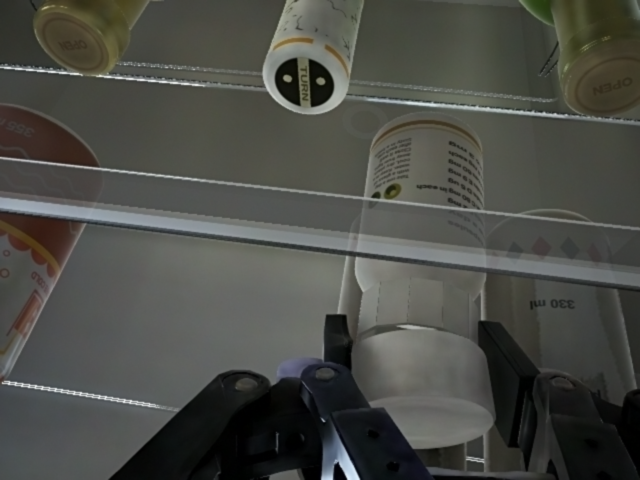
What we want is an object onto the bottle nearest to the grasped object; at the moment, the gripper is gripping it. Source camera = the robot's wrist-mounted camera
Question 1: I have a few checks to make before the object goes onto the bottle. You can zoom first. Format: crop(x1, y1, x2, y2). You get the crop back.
crop(290, 200, 550, 460)
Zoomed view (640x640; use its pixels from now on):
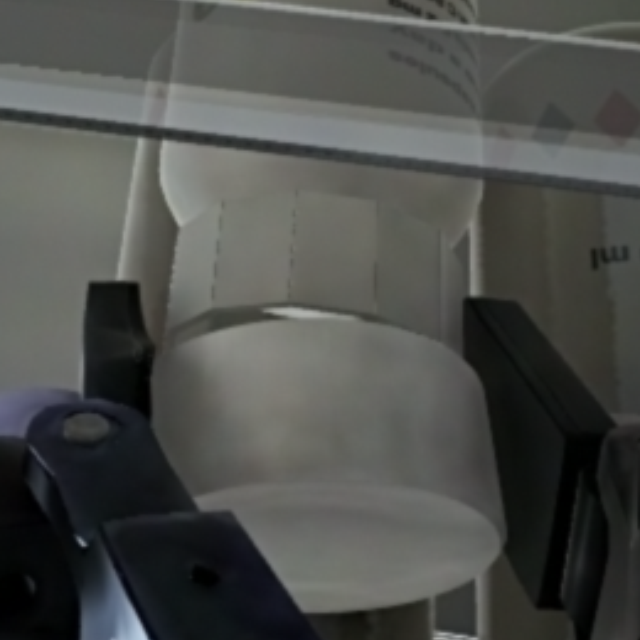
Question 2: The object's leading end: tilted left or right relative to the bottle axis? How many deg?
8° left
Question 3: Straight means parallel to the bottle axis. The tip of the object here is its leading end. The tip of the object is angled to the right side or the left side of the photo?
It is angled to the left side.
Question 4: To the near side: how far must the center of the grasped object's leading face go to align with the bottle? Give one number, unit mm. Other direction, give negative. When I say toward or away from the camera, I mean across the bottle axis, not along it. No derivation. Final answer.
0
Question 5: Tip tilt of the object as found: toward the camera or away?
As found, the tip is tilted 6° away from the camera.
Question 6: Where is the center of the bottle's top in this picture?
x=307, y=369
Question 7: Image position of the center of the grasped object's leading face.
x=301, y=406
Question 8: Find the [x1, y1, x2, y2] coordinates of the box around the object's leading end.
[126, 316, 483, 478]
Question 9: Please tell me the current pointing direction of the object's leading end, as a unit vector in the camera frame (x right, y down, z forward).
[0.04, -0.76, 0.65]
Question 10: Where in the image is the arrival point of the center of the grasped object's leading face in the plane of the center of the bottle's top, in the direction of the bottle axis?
x=303, y=368
